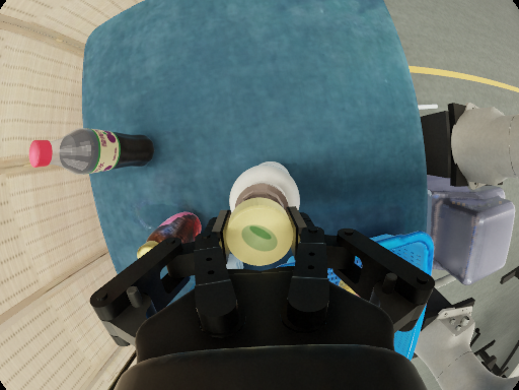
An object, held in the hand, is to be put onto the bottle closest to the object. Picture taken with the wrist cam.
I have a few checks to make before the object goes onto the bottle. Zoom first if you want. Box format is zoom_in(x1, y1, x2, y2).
zoom_in(200, 190, 310, 300)
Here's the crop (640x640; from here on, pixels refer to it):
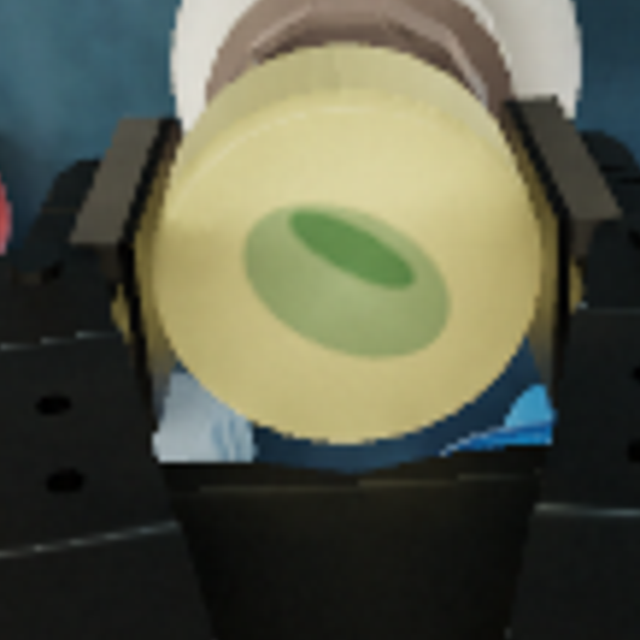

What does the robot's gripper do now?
Tilt the object's tail end 7.6° left and 4.1° to the near side, pivoting on its leading end. Move the object 1.3 mm left and 4.0 mm to the near side. Then push it straight on.
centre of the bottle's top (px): x=349, y=152
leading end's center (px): x=343, y=210
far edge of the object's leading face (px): x=298, y=358
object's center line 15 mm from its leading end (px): x=347, y=270
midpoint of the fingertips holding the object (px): x=343, y=199
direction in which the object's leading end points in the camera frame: [-0.02, -0.27, 0.96]

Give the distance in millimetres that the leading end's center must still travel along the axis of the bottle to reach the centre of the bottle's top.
Can't tell exactly from this far: probably 6 to 23 mm. A closer look would help.
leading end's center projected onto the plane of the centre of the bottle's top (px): x=350, y=186
